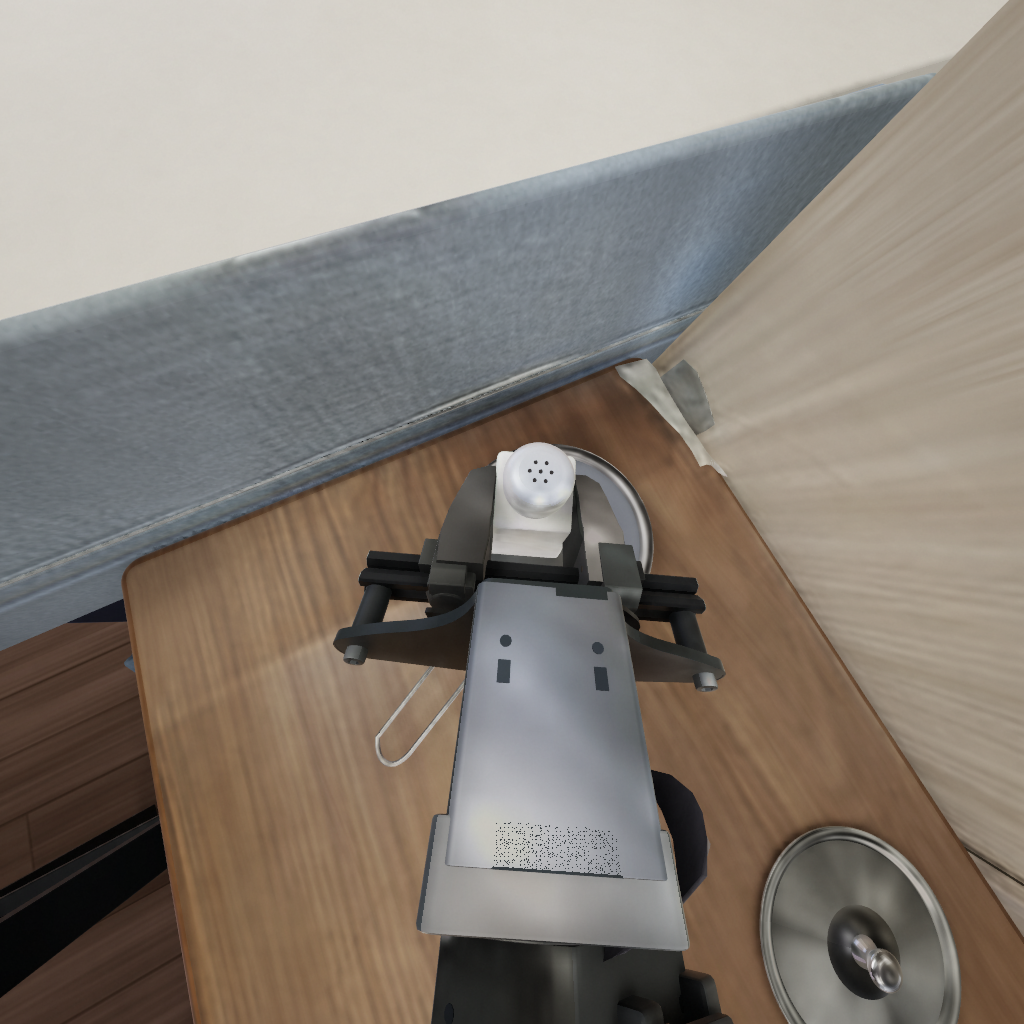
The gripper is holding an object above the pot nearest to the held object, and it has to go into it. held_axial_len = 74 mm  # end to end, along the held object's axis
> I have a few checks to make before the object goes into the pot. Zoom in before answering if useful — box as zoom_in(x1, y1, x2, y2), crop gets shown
zoom_in(350, 420, 830, 900)
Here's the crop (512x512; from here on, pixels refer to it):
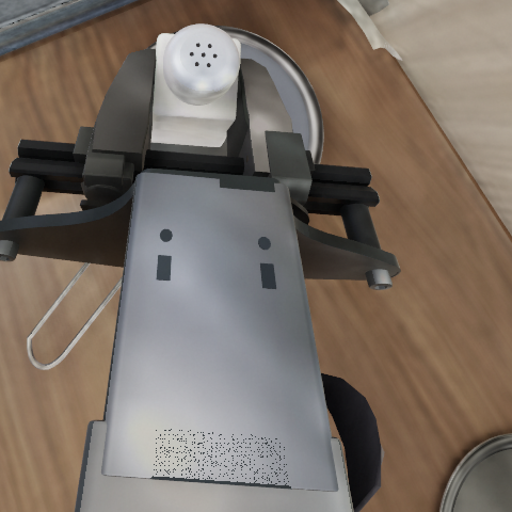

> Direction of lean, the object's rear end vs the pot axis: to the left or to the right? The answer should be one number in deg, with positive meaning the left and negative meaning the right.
1

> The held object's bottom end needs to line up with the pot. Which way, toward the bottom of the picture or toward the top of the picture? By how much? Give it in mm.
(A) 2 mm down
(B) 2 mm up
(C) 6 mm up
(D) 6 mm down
D

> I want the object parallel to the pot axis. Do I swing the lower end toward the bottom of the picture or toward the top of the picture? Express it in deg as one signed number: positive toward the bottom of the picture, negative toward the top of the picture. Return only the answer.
3
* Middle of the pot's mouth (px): [217, 122]
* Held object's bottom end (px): [186, 108]
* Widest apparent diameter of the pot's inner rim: 201 px
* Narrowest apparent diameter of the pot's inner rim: 192 px
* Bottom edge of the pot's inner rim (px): [221, 228]
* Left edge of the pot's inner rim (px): [117, 121]
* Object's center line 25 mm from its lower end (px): [190, 96]
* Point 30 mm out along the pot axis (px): [229, 106]
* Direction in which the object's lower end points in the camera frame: [-0.02, 0.23, 0.97]
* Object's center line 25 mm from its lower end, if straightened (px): [191, 93]
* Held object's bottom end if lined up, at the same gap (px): [218, 121]
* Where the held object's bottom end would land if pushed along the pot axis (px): [186, 110]
